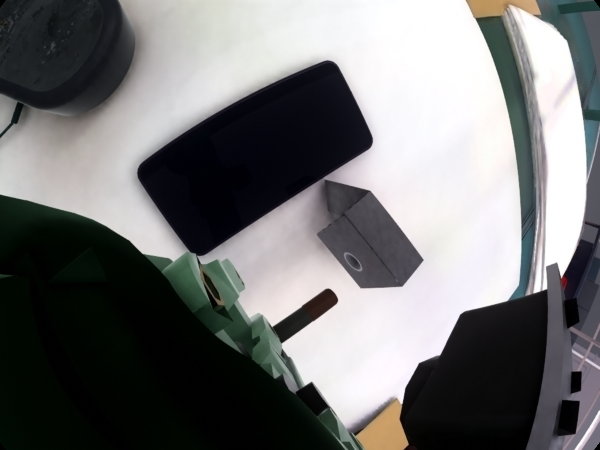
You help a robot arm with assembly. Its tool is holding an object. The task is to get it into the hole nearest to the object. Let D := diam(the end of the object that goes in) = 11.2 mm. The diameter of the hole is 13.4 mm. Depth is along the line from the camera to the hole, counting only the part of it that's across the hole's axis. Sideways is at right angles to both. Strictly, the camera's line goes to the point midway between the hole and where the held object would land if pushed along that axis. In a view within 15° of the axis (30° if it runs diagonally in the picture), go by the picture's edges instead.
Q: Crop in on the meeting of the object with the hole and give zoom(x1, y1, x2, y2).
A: zoom(290, 200, 450, 360)
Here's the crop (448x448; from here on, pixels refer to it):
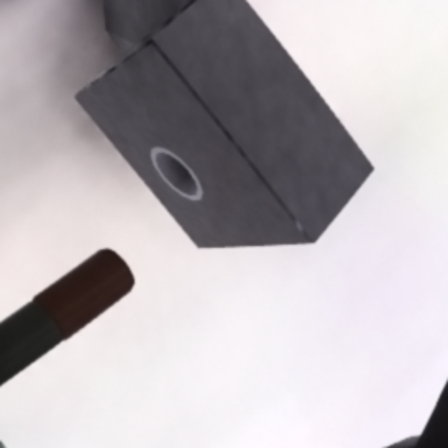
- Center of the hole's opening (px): [176, 174]
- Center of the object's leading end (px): [119, 266]
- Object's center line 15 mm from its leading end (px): [65, 307]
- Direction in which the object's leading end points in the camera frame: [0.79, -0.45, 0.42]
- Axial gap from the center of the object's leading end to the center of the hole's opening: 27.0 mm
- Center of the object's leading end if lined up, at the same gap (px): [94, 251]
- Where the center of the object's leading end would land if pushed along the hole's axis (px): [204, 184]
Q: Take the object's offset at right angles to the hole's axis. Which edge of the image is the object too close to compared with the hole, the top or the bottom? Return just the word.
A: bottom
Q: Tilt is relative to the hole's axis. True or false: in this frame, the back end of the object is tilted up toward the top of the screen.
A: True
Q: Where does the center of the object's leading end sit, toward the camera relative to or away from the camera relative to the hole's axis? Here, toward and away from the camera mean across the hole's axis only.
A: Toward
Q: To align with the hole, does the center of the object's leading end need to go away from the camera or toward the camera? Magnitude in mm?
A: 7.3 mm away
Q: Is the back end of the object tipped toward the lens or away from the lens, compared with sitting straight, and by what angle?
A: Toward the lens, 8.2°
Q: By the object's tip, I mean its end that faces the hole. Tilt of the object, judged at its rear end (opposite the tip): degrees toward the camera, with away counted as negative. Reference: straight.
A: 8.2°
